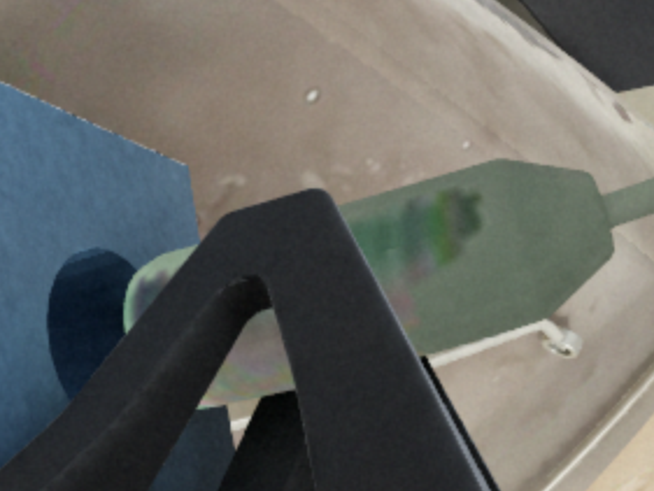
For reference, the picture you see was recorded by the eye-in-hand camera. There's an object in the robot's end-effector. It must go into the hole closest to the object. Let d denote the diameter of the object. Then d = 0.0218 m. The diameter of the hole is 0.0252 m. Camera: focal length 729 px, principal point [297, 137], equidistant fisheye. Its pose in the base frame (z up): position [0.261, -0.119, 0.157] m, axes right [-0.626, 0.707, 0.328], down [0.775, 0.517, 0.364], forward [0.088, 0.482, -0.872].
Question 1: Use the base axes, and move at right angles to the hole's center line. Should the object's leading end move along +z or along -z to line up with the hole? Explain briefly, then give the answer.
Move down in the image ≈ -0.6 mm, along [0.55, 0.56, 0.61]
Move farther from the camera ≈ -9.3 mm, along [-0.06, 0.77, -0.64]
z: -0.6 × 0.61 + -9.3 × -0.64 = 5.6 mm
Final answer: +z
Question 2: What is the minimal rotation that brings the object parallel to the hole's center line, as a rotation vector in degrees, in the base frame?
[1, 1, 1]
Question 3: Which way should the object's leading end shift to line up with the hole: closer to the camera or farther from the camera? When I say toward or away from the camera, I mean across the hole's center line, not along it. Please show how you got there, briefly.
Leading end at [165, 335], hole at [115, 342]
Gap along the axis ≈ 1.7 mm
Pushed straight in, it lands at [155, 337]
Its miss has a component of 40.0 px farther from the camera
Scale that way ≈ 4.3 px/mm
Offset = 40.0 / 4.3 = 9.3 mm
Final answer: closer
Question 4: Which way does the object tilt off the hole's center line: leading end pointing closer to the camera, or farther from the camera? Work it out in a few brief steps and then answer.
If it were straight, the object would be seen about 57° from end-on
It's seen about 58° from end-on
Its tail end leans 58 - 57 = 1° farther from the camera, so its leading end points closer to the camera
Final answer: closer
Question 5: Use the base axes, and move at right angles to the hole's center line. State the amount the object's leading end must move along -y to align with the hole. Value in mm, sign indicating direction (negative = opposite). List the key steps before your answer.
Move down in the image ≈ -0.6 mm, along [0.55, 0.56, 0.61]
Move farther from the camera ≈ -9.3 mm, along [-0.06, 0.77, -0.64]
y: -0.6 × 0.56 + -9.3 × 0.77 = -7.5 mm
Final answer: 7.5
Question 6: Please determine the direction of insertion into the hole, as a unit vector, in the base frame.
[0.83, -0.32, -0.46]
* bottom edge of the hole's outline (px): [139, 437]
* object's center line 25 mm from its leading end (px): [332, 293]
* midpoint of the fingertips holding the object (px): [314, 263]
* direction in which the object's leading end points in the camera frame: [-0.90, 0.31, 0.30]
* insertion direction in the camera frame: [-0.89, 0.31, 0.32]
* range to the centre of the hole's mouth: 9.6 cm
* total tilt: 2°
